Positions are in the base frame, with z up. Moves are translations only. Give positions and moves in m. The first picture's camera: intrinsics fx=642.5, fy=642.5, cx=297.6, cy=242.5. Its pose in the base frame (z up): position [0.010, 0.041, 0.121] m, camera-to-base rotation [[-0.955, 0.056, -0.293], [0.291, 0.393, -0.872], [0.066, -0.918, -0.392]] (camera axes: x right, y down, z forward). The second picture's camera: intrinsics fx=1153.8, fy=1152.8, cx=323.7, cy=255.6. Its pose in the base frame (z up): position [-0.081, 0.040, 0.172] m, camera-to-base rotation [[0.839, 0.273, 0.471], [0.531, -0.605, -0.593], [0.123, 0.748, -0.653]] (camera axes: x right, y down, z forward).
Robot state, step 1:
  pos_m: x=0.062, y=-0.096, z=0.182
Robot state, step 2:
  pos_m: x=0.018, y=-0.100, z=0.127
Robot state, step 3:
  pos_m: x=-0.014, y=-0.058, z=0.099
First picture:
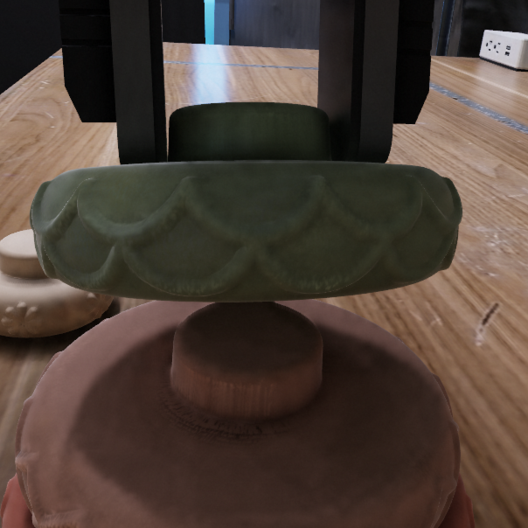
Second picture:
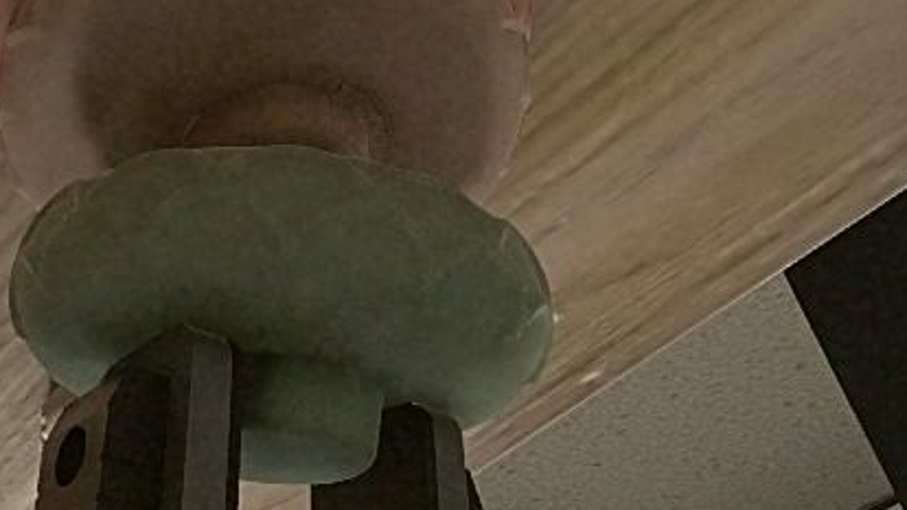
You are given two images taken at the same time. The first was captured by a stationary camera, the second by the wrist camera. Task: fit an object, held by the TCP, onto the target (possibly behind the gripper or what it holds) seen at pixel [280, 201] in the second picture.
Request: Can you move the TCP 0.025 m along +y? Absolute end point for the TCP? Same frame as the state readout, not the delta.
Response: x=-0.014, y=-0.033, z=0.099
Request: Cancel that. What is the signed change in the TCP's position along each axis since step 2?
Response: x=-0.032, y=0.042, z=-0.028
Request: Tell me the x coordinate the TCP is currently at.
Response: -0.014 m
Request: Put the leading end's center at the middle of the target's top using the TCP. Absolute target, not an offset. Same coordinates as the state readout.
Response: x=-0.014, y=-0.058, z=0.088
